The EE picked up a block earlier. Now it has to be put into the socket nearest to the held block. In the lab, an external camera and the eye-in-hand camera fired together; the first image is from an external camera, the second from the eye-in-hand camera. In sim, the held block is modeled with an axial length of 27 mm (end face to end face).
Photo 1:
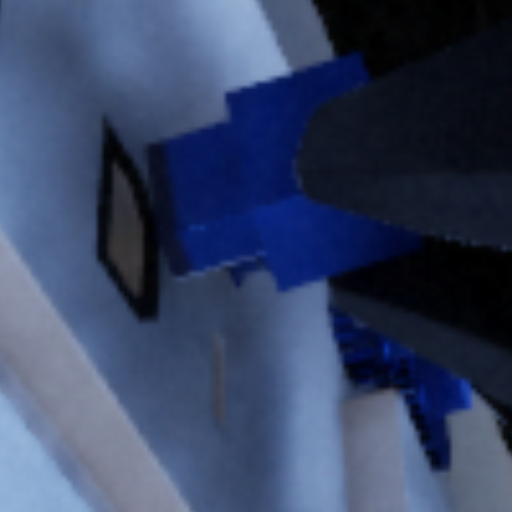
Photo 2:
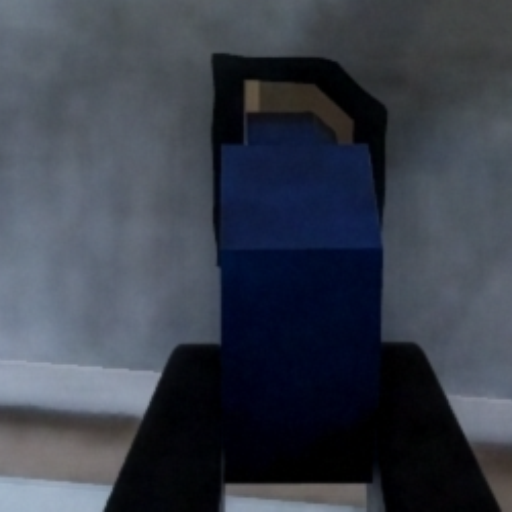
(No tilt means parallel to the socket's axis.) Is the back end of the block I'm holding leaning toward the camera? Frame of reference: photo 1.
No.
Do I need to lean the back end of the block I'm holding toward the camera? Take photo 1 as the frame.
Yes.
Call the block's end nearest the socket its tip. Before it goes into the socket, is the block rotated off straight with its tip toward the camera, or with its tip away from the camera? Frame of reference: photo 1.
It's rotated with its tip toward the camera.
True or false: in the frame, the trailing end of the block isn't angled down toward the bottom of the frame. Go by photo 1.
False
